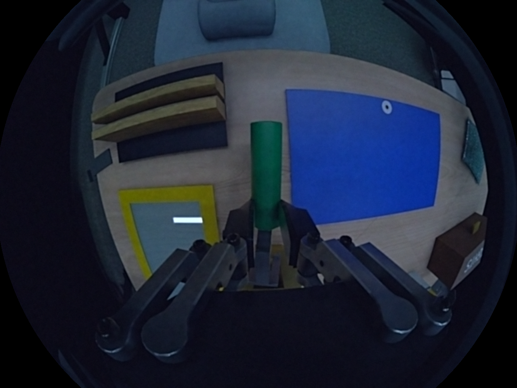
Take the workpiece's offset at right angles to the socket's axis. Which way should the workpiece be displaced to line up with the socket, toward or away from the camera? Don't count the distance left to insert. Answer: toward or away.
away
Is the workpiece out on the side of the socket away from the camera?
No
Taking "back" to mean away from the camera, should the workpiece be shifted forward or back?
back
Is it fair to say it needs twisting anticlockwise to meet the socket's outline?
Yes
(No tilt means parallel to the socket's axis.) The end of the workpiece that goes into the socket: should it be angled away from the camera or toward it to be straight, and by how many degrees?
Toward the camera, 2°
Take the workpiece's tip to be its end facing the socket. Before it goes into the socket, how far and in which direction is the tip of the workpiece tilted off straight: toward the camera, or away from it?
2° away from the camera
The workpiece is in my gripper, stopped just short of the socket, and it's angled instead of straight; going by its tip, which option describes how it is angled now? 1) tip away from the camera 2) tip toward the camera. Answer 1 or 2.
1
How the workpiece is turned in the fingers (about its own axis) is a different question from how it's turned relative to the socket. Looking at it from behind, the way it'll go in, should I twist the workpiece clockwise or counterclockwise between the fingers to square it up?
counterclockwise
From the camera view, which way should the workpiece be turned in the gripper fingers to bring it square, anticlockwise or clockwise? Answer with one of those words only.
anticlockwise
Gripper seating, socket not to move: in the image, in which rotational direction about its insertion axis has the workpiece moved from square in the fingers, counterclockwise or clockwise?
Clockwise
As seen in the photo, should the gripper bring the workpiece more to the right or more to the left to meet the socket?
It should bring it more to the right.
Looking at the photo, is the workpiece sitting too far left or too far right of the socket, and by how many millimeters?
Too far left, 1.9 mm
